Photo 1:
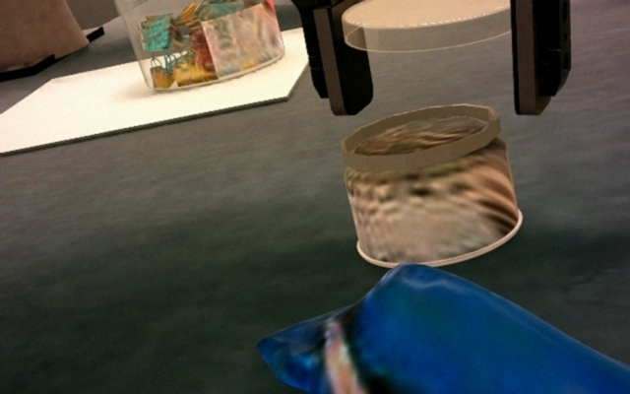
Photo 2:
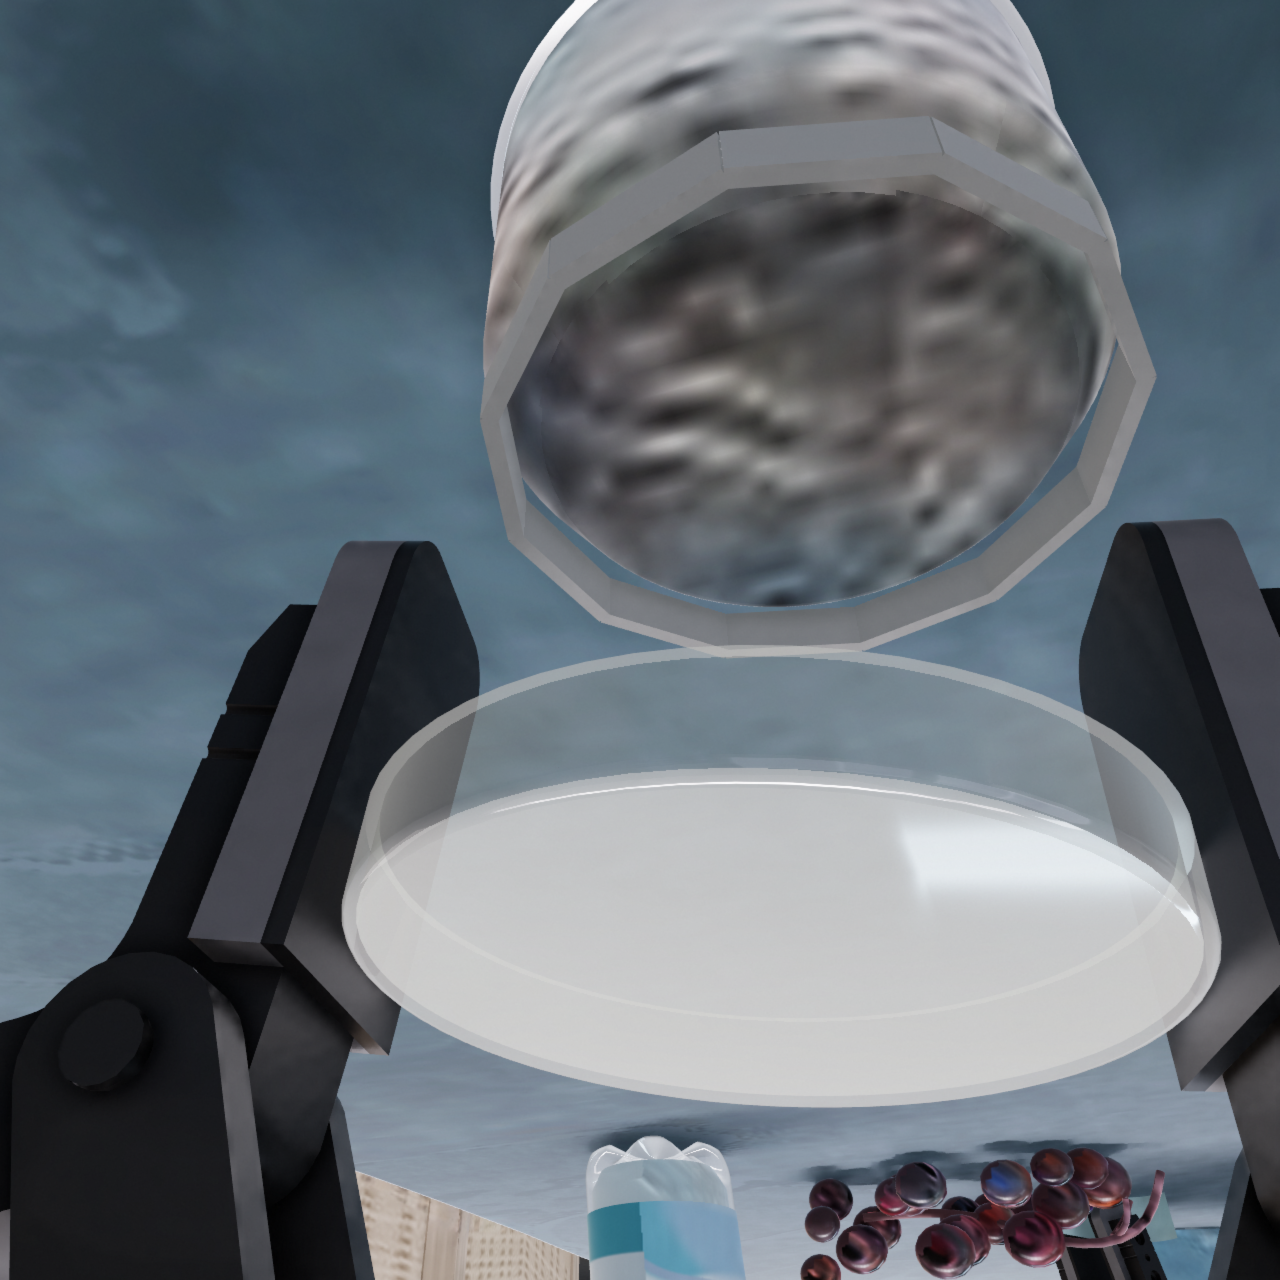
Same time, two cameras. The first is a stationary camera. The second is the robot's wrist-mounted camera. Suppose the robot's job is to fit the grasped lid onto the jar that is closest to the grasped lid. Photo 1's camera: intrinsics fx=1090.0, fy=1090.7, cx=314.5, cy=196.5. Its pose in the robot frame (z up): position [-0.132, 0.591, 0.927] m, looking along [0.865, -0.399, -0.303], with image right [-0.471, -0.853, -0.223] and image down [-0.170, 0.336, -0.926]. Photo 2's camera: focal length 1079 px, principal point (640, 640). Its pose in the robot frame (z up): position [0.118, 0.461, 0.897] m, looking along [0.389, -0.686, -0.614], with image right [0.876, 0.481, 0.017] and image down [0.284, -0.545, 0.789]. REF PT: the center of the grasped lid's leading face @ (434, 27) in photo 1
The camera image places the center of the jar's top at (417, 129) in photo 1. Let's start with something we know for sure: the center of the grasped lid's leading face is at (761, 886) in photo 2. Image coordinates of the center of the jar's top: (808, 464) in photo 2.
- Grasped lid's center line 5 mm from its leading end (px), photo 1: (433, 12)
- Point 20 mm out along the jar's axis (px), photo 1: (405, 69)
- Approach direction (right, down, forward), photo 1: [0.22, 0.93, 0.30]
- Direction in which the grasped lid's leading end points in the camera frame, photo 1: [0.14, 0.92, 0.35]
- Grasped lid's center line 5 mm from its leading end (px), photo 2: (760, 951)
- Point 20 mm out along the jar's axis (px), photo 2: (841, 664)
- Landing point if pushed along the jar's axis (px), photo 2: (733, 586)
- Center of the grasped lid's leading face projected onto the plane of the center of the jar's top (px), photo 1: (451, 114)

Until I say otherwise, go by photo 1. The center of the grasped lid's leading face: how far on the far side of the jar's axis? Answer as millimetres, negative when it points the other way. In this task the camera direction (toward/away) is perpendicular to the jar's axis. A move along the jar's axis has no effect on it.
10.6

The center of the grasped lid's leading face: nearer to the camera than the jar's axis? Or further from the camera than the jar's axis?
Further

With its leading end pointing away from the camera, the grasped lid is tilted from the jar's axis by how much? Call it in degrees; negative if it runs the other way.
3

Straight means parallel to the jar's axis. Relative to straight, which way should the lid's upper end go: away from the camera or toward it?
Its upper end should go away from the camera.

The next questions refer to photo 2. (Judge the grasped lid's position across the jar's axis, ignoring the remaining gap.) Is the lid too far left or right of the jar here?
left
